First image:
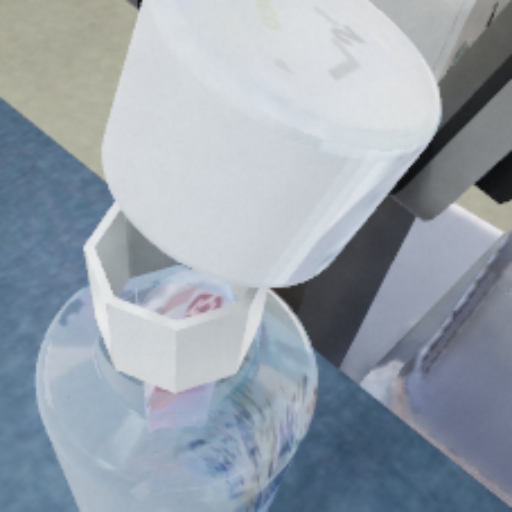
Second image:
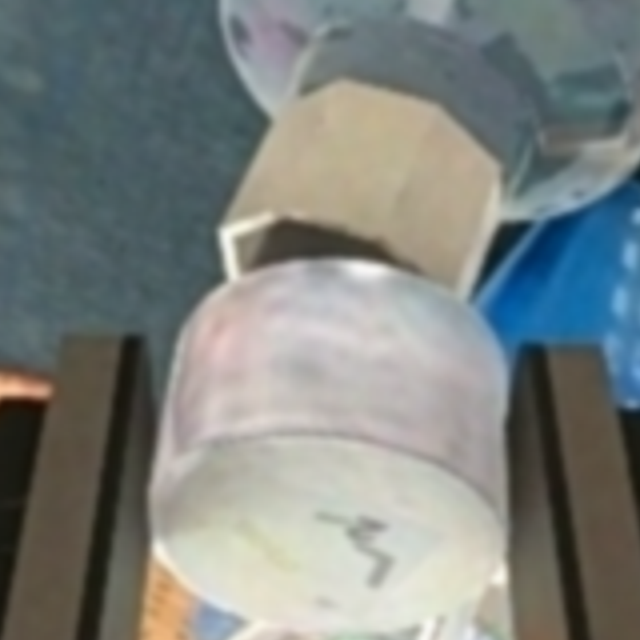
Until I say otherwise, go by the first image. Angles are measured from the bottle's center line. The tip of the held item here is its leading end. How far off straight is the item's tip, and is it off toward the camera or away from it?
4°, toward the camera

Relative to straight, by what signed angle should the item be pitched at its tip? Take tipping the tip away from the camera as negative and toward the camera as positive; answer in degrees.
-4°

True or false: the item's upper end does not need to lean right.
true

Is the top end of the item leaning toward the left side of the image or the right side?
Right side

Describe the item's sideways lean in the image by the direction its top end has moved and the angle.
Right, 18°

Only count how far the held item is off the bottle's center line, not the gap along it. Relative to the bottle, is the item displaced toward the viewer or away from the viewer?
Away from the viewer

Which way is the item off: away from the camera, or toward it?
away

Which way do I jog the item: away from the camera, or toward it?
toward

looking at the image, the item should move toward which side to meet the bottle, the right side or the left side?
the left side
